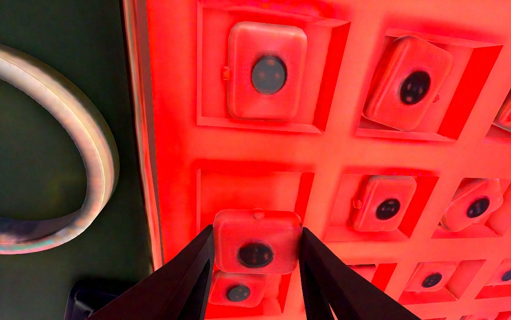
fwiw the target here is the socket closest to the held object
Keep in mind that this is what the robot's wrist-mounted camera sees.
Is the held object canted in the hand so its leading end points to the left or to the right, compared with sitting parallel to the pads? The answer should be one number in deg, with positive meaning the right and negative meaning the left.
0
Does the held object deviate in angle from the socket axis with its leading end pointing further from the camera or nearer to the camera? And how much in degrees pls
further, 2°
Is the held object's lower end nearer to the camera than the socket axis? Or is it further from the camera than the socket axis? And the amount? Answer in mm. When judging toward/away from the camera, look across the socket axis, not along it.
further, 5.1 mm
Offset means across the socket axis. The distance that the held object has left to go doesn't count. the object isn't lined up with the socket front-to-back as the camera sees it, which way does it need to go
forward, toward the camera
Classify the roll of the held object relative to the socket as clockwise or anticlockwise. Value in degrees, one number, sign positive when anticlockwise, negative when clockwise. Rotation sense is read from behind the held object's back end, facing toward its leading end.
5
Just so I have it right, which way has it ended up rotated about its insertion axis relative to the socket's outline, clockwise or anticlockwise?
Anticlockwise
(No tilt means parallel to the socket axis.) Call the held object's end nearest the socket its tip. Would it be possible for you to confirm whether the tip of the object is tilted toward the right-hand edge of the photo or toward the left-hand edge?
It is tilted toward the right-hand edge.
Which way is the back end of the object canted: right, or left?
It's canted left.
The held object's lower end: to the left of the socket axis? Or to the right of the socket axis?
left
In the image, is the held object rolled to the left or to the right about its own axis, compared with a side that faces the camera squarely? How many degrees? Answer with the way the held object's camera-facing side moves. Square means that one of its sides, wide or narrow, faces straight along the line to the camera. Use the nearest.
right, 1°
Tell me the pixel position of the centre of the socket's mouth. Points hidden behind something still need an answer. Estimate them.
(253, 209)
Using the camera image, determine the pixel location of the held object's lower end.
(257, 236)
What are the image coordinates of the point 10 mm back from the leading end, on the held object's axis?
(256, 252)
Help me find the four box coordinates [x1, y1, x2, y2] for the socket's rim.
[196, 168, 315, 243]
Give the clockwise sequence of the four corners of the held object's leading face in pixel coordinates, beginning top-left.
(214, 206), (302, 209), (294, 263), (217, 260)
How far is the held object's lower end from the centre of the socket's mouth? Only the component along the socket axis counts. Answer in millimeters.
15.4 mm
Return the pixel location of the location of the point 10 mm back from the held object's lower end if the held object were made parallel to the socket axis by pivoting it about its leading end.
(260, 252)
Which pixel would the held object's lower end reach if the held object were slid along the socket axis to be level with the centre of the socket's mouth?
(253, 217)
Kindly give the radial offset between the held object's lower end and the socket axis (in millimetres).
5.2 mm
